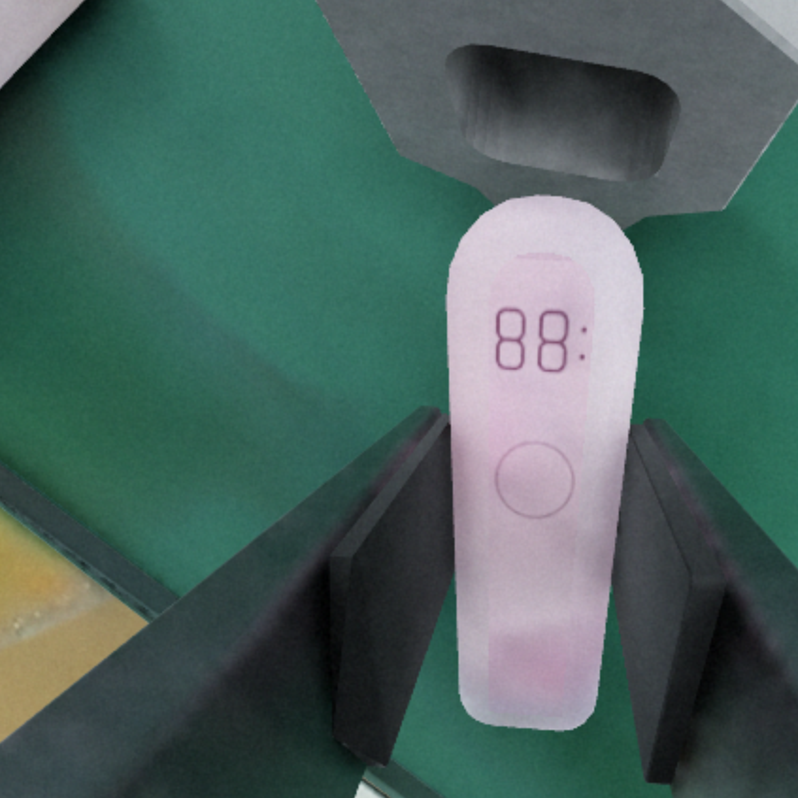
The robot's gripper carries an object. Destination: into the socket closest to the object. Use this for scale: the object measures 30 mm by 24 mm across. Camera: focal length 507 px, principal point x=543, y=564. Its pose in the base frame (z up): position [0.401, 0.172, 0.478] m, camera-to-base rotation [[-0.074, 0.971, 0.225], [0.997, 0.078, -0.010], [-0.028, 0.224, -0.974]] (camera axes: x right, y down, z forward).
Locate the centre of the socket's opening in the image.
x=561, y=124
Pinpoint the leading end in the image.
x=551, y=203
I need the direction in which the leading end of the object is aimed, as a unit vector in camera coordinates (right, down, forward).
[0.05, -0.90, -0.44]
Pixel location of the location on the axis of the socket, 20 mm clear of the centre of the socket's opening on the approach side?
x=540, y=274
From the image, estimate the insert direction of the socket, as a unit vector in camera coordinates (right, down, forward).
[0.16, -0.96, -0.23]
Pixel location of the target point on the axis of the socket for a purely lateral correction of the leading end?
x=550, y=203
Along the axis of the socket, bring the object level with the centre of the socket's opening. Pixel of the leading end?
x=562, y=125
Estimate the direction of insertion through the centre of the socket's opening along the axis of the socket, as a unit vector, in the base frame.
[-1.00, 0.09, 0.00]
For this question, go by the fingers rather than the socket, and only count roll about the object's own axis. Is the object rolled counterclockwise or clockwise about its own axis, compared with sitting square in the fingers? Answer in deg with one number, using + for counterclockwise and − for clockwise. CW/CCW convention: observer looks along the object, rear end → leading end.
2
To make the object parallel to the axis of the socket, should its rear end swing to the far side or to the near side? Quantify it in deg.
13 degrees to the near side
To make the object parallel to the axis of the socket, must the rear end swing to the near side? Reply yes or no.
Yes
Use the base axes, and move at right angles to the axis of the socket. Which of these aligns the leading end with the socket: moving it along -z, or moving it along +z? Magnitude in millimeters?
0.2 mm +z
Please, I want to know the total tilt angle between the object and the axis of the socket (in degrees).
15
